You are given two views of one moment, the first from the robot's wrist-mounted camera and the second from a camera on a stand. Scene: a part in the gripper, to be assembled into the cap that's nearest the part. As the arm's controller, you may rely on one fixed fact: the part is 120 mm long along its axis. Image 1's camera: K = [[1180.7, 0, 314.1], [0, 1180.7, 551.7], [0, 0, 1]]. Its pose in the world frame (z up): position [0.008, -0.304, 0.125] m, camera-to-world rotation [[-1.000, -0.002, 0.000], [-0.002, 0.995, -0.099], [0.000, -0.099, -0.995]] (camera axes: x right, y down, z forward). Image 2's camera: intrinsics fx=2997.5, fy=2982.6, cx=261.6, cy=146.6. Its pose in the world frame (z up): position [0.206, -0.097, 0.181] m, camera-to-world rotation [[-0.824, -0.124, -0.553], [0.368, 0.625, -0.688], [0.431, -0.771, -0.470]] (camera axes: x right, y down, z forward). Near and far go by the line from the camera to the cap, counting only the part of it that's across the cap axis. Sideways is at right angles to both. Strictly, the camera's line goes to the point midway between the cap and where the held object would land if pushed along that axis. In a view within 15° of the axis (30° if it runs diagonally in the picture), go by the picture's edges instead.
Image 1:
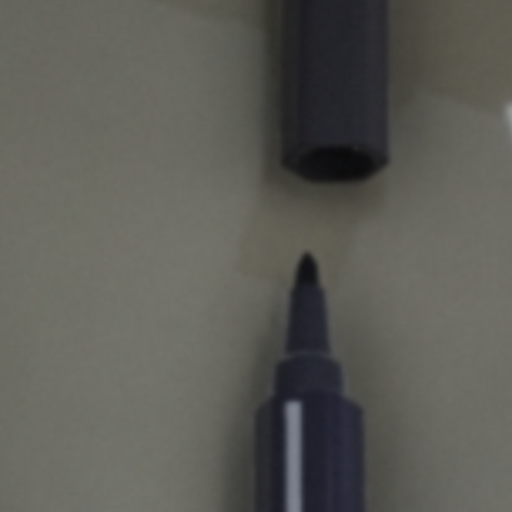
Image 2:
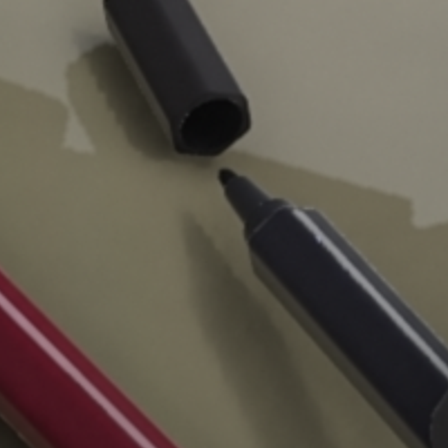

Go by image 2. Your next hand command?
Swing the part's rear end 8 degrees left and 6 degrees away from the camera, pivoting on its leading end. Move the part 2 mm right and 2 mm away from the camera. Then push it straight in.
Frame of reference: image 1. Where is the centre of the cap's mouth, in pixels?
(335, 164)
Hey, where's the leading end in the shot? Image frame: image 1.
(307, 251)
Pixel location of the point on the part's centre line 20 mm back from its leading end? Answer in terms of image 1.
(308, 431)
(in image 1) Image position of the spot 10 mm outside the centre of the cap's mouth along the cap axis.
(334, 256)
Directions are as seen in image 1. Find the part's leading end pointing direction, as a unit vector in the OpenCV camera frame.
[-0.01, -0.96, 0.28]
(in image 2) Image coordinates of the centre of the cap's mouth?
(211, 125)
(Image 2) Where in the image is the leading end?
(220, 169)
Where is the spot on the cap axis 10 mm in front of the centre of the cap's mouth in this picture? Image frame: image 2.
(241, 175)
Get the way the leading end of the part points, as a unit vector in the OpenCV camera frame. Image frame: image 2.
[-0.45, -0.48, 0.75]
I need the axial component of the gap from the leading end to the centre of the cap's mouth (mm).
10 mm
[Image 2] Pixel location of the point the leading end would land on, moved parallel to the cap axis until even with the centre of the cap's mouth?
(192, 121)
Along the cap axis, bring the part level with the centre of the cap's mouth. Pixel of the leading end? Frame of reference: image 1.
(307, 163)
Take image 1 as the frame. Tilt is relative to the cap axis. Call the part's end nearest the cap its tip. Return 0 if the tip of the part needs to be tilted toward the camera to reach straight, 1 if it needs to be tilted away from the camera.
0
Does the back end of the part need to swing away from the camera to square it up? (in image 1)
Yes
